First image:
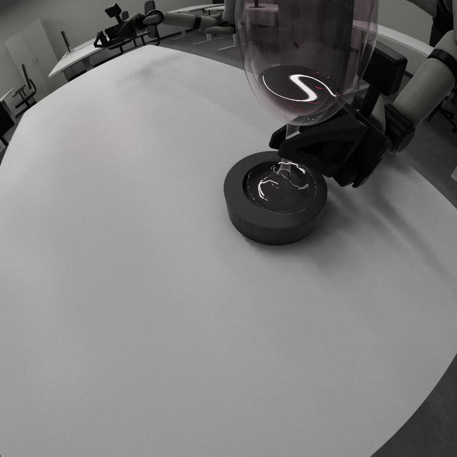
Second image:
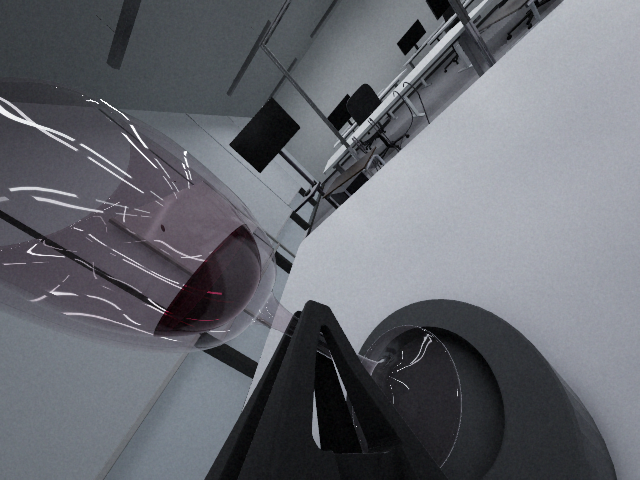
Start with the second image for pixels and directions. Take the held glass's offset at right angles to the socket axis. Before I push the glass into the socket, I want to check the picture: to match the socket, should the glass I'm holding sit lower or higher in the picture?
higher

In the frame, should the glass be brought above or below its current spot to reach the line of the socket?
Above

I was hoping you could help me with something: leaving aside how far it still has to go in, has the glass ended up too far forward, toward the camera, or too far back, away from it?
back

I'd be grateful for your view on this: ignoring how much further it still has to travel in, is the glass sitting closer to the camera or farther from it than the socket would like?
farther

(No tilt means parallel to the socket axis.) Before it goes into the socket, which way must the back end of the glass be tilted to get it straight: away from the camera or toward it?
The back end must be tilted 6° toward the camera.

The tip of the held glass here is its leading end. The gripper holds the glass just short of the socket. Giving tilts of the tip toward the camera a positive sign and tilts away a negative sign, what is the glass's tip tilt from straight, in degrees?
+6°

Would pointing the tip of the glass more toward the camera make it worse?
Yes

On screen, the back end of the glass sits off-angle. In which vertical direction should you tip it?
Up
